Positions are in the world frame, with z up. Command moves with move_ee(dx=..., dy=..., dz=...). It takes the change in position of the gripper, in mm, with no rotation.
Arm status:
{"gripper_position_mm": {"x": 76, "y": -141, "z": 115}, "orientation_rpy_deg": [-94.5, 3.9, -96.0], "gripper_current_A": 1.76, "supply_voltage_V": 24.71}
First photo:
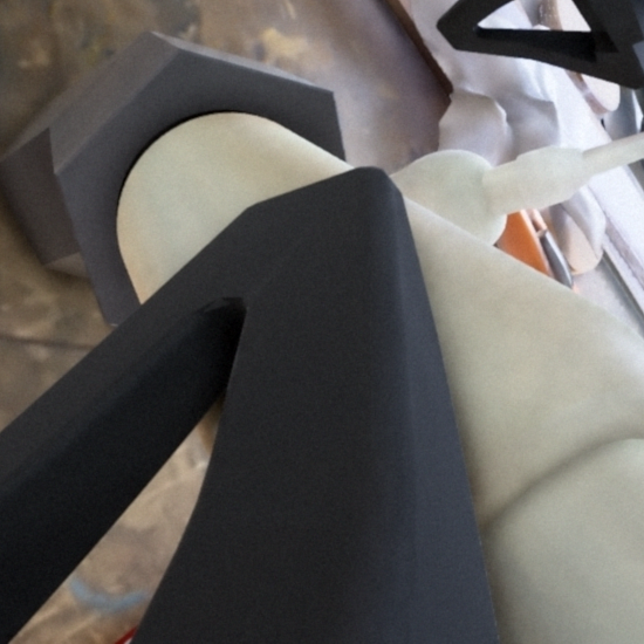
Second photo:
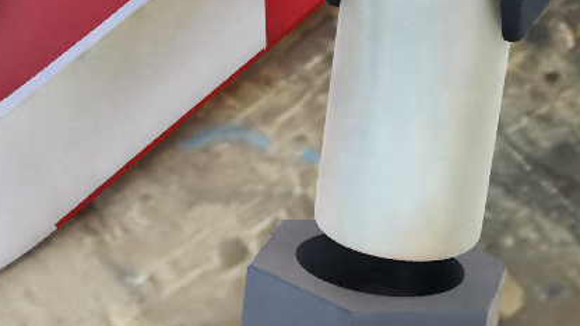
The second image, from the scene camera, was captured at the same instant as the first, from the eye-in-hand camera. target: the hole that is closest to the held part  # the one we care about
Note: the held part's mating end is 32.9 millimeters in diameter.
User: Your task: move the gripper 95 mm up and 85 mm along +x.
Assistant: move_ee(dx=85, dy=0, dz=95)
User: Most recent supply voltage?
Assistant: 24.71 V
